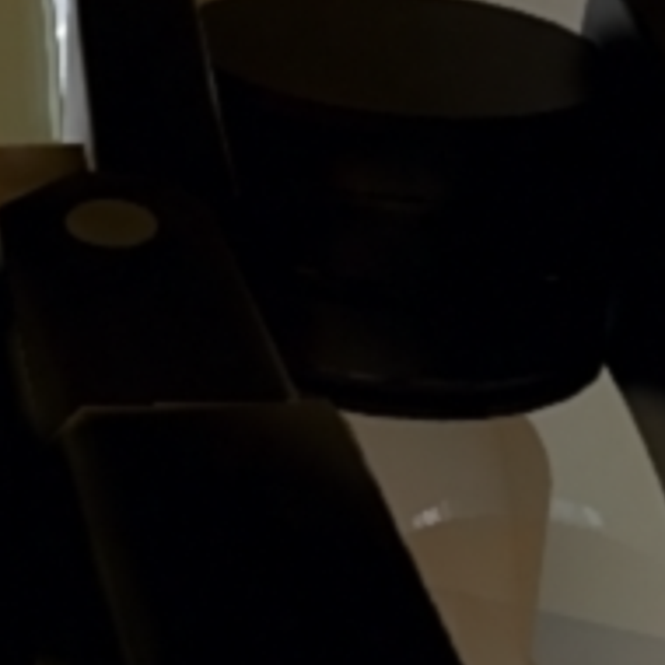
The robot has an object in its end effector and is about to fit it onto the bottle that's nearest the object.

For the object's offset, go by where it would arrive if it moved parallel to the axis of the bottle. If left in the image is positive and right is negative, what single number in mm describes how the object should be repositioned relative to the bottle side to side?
+0.7 mm

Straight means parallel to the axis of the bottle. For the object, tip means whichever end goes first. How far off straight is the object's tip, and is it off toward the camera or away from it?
14°, toward the camera

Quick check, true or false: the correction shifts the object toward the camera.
True

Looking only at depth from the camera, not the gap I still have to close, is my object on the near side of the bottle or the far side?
It's on the far side.

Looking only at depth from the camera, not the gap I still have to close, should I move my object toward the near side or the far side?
Toward the near side.
